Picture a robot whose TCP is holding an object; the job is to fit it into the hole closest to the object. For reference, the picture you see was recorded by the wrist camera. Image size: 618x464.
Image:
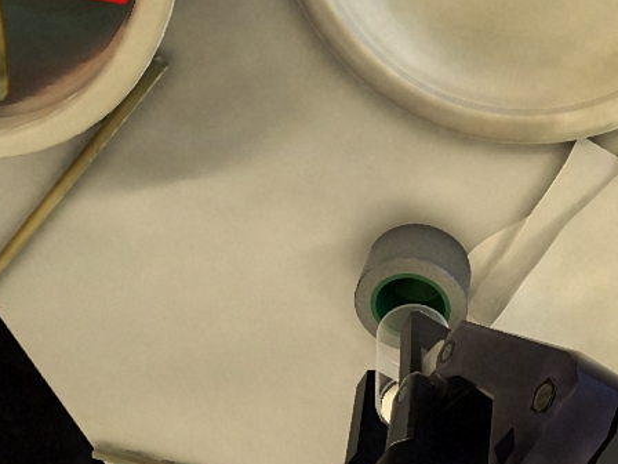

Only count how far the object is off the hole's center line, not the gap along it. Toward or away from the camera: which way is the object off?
Toward the camera
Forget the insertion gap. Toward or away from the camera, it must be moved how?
Away from the camera
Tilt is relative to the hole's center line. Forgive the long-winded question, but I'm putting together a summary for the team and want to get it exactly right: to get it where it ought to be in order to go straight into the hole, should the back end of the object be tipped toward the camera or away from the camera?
Away
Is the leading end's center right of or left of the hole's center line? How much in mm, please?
3.2 mm right
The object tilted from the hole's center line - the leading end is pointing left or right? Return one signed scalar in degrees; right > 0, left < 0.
-6
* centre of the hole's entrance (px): (410, 307)
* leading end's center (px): (413, 336)
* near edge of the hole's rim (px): (416, 278)
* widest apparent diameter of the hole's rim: 71 px
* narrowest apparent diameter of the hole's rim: 57 px
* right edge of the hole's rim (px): (444, 315)
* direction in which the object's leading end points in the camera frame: [-0.02, -0.31, 0.95]
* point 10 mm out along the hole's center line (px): (406, 325)
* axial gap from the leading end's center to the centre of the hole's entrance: 21.6 mm
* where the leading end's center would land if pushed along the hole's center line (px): (421, 297)
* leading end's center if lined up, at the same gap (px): (401, 347)
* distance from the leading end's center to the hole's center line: 6.4 mm
